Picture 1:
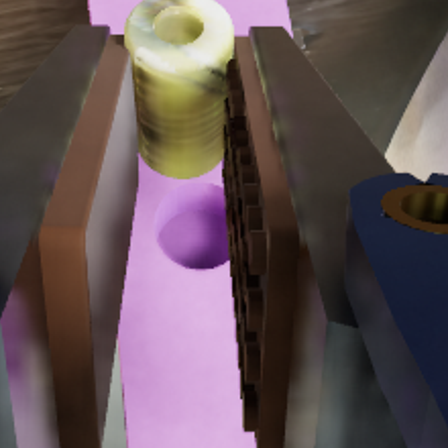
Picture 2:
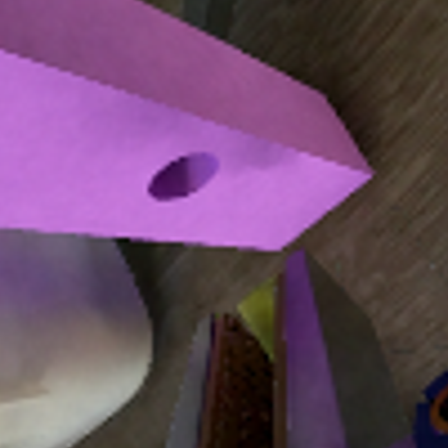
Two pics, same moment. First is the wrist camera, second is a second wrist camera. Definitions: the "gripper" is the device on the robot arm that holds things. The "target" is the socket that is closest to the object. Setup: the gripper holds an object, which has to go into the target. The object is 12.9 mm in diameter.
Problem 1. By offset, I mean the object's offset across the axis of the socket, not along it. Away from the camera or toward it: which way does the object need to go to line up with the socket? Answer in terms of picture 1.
toward

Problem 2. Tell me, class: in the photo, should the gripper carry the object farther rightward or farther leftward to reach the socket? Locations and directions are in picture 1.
It should carry it farther rightward.

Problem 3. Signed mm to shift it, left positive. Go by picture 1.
-3.1 mm

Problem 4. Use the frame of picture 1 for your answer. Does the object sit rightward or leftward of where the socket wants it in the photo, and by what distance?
Leftward, 3.1 mm

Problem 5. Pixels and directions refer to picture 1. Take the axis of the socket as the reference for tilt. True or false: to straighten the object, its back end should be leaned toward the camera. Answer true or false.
true
